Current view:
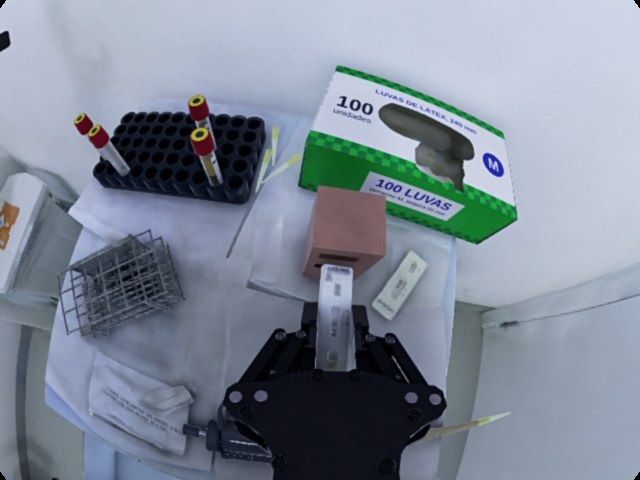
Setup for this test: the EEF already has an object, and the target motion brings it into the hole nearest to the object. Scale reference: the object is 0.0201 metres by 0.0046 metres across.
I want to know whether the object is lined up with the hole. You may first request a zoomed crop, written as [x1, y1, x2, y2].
[270, 240, 430, 400]
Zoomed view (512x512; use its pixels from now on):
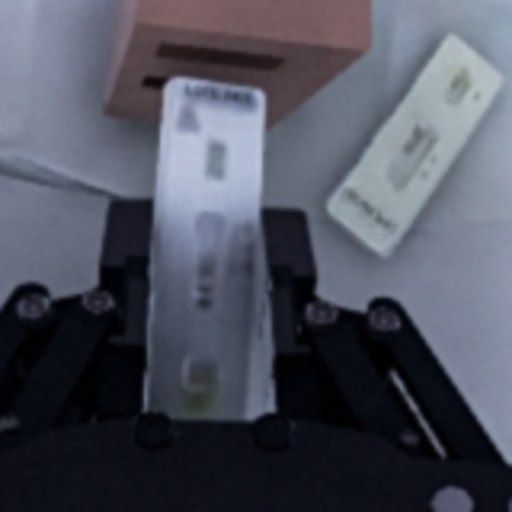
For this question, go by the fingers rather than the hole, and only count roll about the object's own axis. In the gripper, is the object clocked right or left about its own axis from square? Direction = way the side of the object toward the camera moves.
right
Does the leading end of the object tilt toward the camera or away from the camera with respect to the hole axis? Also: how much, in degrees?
away, 2.0 degrees
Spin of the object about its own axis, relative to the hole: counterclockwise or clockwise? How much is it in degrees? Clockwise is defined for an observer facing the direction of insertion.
clockwise, 8.2 degrees
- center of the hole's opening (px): [219, 57]
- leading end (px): [215, 85]
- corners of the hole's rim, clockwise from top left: [160, 42], [287, 57], [274, 71], [153, 56]
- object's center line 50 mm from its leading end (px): [198, 338]
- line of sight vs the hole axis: 73.1 degrees
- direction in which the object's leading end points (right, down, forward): [0.08, -0.92, 0.38]
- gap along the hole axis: 6 mm
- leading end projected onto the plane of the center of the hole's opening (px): [217, 57]
